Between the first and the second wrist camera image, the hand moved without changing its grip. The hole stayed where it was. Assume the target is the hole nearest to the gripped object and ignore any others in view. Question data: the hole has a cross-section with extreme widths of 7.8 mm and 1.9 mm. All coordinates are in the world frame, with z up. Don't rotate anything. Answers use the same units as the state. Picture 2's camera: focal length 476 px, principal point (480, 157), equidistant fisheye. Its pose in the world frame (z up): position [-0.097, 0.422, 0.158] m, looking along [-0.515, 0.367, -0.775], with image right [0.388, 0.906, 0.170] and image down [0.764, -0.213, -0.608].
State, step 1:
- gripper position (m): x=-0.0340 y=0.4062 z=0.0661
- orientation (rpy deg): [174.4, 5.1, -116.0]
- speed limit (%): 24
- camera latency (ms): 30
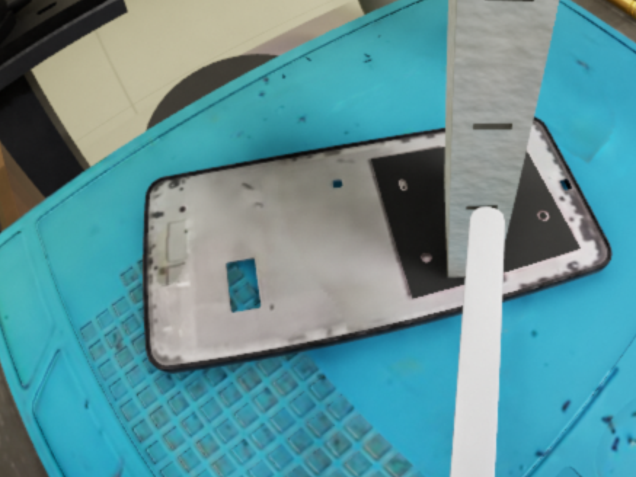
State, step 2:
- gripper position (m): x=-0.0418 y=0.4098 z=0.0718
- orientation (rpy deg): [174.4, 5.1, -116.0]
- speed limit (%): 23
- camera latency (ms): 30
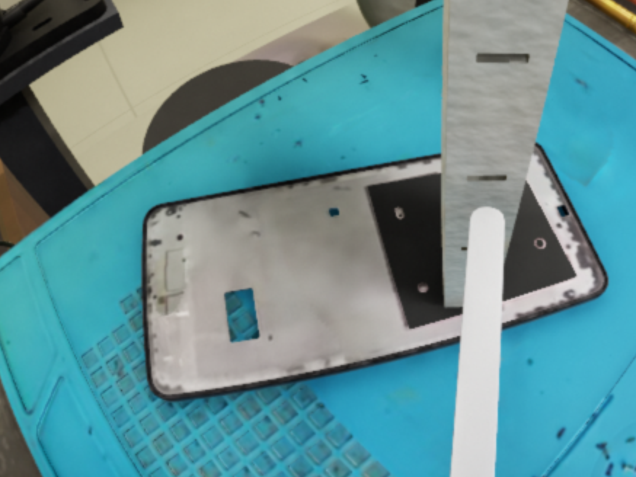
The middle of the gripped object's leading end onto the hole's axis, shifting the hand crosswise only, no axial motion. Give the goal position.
x=-0.0420 y=0.4092 z=0.0755

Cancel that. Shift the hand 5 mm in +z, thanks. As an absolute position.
x=-0.0418 y=0.4098 z=0.0768
